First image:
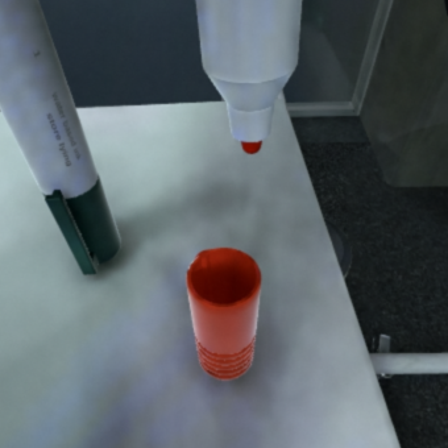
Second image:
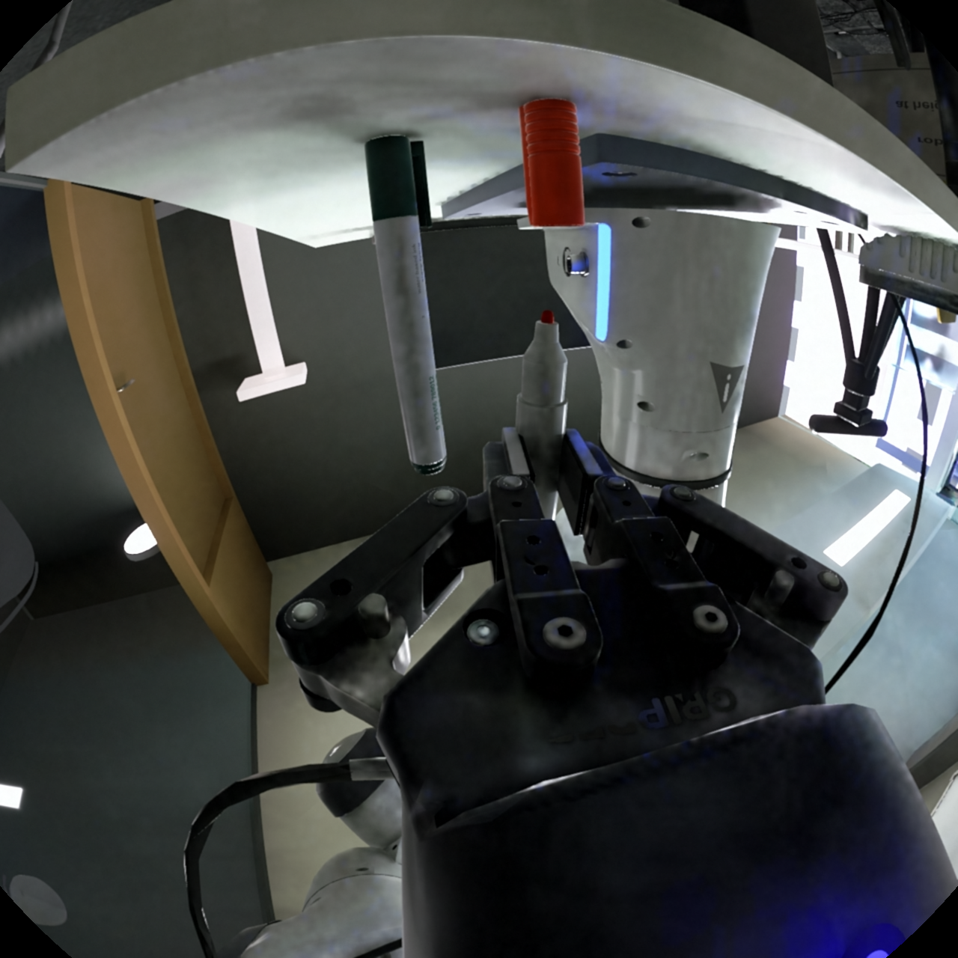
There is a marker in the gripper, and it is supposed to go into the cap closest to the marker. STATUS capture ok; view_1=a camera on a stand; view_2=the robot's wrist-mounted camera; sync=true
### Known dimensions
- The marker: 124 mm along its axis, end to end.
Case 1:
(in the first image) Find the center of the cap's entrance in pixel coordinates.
[223, 276]
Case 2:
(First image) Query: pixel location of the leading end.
[251, 151]
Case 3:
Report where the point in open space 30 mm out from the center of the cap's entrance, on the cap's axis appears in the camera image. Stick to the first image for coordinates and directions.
[221, 173]
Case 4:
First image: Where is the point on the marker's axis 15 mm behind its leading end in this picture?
[250, 68]
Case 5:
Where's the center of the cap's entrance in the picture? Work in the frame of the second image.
[558, 225]
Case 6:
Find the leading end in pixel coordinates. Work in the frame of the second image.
[547, 310]
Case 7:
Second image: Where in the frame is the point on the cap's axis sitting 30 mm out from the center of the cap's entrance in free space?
[563, 313]
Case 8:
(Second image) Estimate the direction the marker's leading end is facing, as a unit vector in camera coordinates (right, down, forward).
[0.00, -0.84, -0.54]
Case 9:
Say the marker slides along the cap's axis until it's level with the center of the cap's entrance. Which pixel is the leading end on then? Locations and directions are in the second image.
[542, 225]
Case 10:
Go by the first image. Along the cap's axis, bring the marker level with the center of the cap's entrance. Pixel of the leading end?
[246, 244]
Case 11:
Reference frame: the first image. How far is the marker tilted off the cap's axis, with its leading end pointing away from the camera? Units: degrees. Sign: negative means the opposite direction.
-5
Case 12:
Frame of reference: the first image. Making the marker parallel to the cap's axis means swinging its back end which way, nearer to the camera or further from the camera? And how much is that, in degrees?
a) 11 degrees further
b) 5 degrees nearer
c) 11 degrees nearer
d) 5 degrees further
b
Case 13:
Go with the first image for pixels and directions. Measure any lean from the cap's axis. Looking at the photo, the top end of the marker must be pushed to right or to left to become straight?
right
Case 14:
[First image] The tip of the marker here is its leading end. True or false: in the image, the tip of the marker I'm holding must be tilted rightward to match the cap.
False
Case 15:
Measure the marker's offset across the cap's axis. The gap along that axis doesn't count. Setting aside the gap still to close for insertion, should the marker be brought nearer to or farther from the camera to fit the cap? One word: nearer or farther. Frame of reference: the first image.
nearer
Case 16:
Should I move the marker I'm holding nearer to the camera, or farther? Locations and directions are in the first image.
I should move it nearer.
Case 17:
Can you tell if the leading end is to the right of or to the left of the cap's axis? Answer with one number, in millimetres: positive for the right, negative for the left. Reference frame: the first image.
+5
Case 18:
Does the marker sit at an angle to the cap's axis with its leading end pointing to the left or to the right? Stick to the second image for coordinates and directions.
right
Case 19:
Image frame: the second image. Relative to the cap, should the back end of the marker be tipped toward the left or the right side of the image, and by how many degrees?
Toward the right side, 6 degrees
